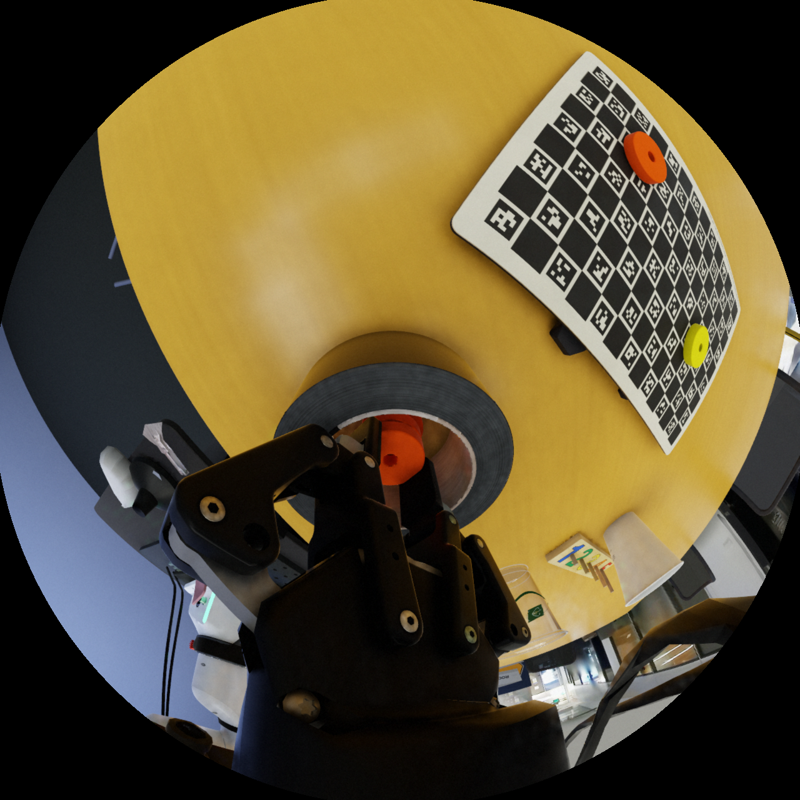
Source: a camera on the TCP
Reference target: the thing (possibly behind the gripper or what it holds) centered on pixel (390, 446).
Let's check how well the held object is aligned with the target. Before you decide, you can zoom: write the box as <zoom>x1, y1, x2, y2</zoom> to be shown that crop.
<zoom>350, 400, 460, 510</zoom>
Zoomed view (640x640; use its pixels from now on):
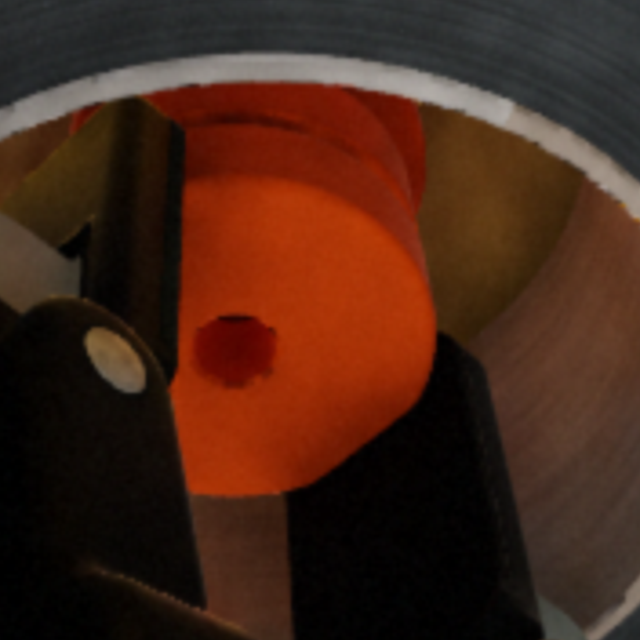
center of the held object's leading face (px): (234, 287)
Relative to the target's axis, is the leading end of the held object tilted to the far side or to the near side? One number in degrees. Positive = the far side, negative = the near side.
3.3
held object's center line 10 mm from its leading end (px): (234, 351)
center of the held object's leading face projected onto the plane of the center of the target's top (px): (233, 270)
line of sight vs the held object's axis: 35.0°
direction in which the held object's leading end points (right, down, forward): [-0.04, -0.42, 0.91]
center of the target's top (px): (232, 270)
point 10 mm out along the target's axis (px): (235, 338)
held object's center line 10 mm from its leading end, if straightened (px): (236, 356)
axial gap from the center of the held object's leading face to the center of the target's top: 2.6 mm
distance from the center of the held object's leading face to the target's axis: 0.1 mm
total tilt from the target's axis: 3.4°
